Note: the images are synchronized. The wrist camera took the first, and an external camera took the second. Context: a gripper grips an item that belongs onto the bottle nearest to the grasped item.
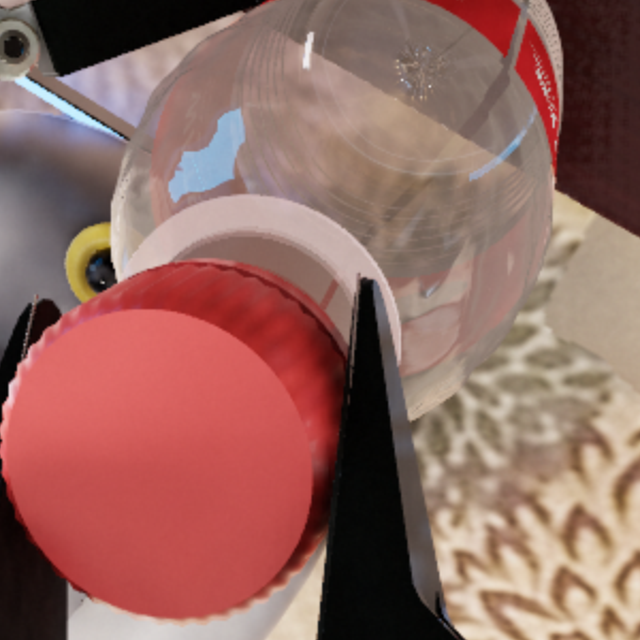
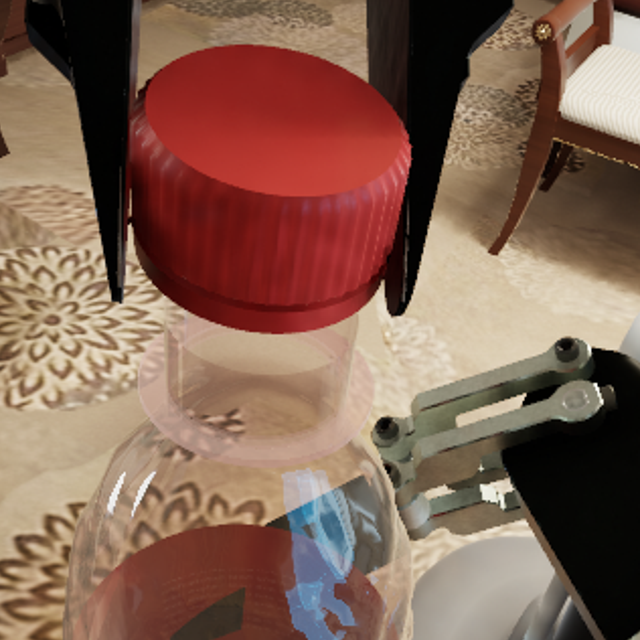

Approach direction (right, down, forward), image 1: [0.28, -0.36, 0.89]
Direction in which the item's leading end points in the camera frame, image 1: [0.31, -0.23, 0.92]
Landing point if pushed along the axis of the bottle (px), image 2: (253, 376)
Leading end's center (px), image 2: (263, 243)
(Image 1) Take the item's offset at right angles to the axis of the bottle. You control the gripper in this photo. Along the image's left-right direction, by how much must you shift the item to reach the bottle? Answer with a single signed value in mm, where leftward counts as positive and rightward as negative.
+1 mm
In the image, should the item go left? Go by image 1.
Yes
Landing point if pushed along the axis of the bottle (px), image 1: (257, 341)
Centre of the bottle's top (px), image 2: (258, 375)
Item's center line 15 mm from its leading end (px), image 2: (274, 135)
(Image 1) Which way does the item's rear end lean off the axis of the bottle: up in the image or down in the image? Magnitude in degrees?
Up, 8°
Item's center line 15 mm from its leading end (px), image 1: (163, 458)
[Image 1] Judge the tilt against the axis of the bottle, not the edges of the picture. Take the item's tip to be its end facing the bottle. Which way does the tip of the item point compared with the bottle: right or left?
Right
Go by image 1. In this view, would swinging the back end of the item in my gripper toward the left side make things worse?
Yes
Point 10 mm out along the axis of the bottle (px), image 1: (229, 375)
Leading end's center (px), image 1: (210, 415)
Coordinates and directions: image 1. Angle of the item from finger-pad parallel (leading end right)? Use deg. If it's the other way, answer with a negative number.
-1
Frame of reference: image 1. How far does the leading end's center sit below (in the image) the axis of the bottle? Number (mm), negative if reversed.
0
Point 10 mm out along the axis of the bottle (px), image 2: (263, 316)
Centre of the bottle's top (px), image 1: (251, 342)
